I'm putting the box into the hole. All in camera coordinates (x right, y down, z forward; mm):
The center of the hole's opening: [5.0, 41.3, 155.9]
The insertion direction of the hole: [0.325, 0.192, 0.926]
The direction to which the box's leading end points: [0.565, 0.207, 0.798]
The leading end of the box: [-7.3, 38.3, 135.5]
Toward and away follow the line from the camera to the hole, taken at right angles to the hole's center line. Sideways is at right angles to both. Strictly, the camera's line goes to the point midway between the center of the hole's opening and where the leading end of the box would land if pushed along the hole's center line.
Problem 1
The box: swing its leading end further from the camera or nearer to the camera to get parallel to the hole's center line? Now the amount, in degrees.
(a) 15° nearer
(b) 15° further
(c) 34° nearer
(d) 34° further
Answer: b

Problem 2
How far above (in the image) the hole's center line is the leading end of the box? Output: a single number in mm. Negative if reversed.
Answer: -0.3

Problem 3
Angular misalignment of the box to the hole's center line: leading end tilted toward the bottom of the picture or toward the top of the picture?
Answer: down

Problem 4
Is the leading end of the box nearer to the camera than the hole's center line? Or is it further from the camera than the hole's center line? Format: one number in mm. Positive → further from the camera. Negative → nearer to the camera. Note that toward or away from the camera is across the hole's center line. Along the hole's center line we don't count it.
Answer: 5.0
